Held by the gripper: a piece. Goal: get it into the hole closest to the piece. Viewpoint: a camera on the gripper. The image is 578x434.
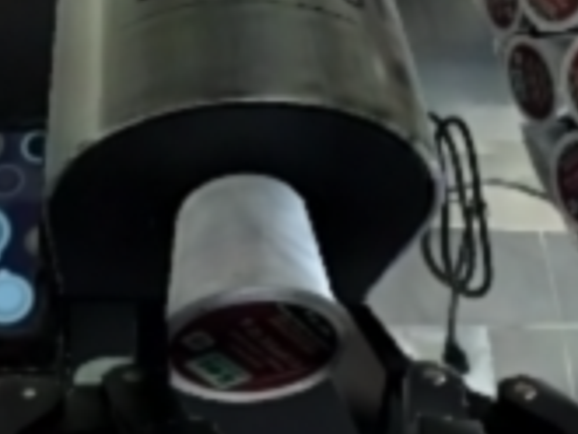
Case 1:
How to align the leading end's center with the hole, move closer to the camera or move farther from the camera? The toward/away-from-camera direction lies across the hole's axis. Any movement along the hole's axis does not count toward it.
Farther

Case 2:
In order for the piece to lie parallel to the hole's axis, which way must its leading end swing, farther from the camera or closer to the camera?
Closer

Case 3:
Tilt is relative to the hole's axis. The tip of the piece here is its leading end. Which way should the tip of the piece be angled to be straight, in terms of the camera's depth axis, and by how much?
Toward the camera, 15.8°
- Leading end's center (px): x=240, y=216
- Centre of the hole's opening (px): x=240, y=222
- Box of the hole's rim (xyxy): [150, 175, 328, 259]
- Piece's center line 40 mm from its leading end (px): x=252, y=334
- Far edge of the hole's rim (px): x=242, y=259
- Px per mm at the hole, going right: 3.2
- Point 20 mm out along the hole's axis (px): x=244, y=281
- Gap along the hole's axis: 7.8 mm
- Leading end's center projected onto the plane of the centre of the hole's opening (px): x=238, y=192
